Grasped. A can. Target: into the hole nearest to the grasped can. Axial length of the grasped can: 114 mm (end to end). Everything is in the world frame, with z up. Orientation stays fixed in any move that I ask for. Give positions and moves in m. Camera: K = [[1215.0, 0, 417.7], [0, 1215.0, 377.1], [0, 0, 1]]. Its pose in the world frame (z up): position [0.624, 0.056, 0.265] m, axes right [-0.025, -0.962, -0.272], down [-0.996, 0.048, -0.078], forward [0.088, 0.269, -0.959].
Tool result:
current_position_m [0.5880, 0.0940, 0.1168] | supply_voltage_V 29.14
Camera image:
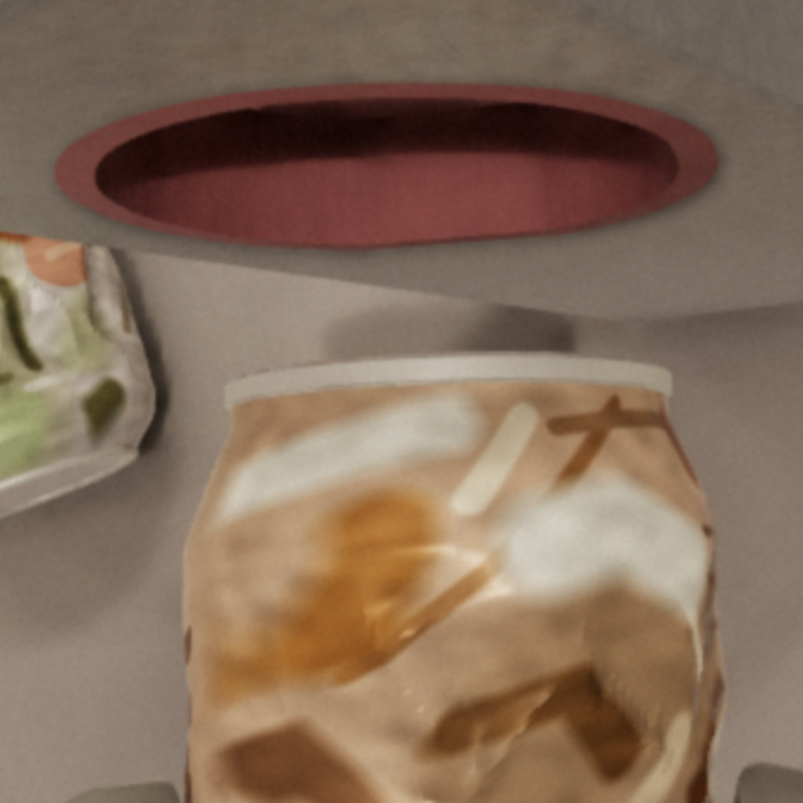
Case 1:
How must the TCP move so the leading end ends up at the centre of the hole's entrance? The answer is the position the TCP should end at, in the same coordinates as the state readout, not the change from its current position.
[0.6088, 0.0958, 0.1335]
